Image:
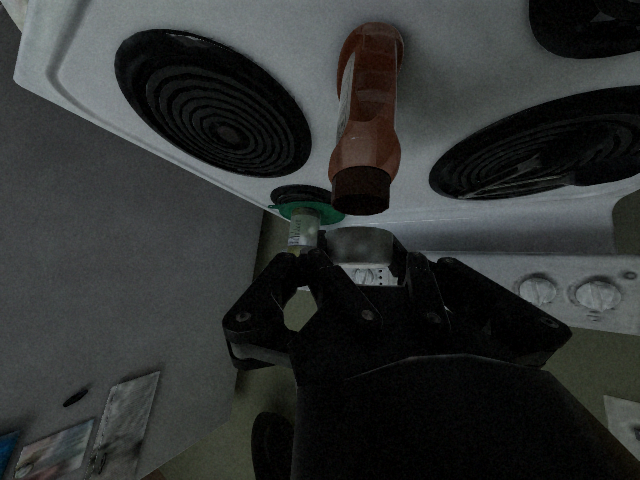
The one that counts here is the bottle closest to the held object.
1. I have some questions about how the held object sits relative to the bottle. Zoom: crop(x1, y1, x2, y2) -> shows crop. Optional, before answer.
crop(270, 160, 400, 290)
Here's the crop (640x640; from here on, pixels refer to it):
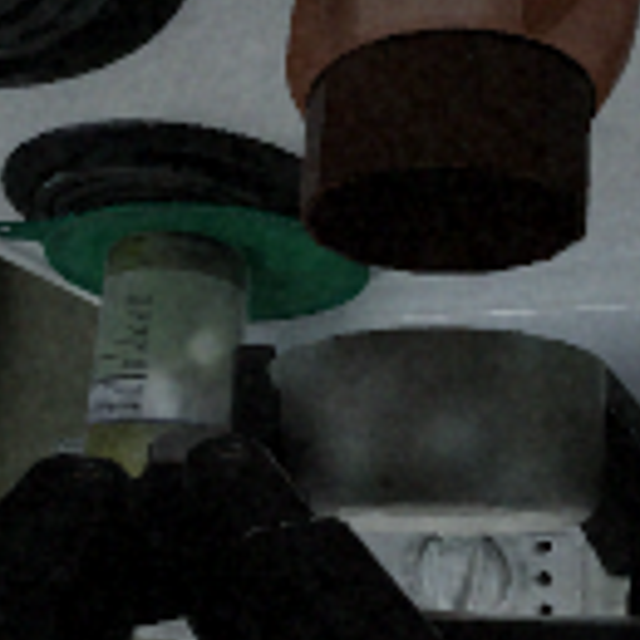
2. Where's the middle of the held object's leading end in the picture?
[430, 375]
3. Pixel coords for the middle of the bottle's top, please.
[440, 227]
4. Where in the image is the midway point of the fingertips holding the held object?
[409, 389]
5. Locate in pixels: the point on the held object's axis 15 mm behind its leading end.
[430, 464]
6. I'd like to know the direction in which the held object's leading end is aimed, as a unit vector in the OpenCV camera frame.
[0.05, -0.97, 0.23]
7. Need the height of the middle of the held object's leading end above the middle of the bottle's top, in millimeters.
24.8
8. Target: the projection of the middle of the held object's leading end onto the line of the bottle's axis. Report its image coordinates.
[431, 370]
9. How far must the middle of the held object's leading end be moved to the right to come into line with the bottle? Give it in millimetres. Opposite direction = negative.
0.0
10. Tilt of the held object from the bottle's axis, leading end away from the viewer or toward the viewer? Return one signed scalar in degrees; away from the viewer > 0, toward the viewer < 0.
1
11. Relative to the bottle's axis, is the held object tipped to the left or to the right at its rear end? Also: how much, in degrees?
3° right
